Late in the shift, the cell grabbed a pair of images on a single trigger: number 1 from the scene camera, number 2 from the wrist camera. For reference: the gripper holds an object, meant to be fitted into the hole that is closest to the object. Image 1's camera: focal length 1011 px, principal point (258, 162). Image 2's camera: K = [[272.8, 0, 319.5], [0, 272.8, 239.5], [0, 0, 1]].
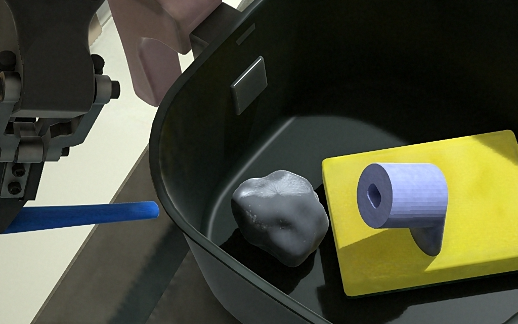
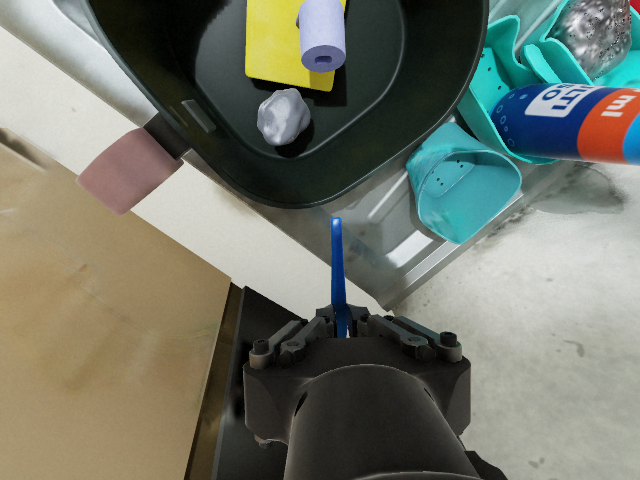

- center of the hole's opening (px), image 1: (374, 195)
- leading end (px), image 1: (157, 209)
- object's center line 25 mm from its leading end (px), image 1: (104, 213)
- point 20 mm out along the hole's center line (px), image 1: (341, 196)
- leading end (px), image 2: (335, 217)
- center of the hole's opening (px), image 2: (323, 59)
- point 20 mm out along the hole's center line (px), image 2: (324, 86)
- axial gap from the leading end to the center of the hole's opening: 119.7 mm
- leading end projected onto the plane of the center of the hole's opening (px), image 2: (328, 62)
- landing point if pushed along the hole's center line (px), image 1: (374, 206)
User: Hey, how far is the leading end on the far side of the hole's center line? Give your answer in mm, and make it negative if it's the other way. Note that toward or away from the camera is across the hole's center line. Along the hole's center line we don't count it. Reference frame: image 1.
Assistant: -0.4
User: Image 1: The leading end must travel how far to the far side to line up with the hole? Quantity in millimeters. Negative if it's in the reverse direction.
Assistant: 0.4
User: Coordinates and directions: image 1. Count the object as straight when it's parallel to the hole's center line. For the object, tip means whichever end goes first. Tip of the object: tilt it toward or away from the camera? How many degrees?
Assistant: Away, 4°
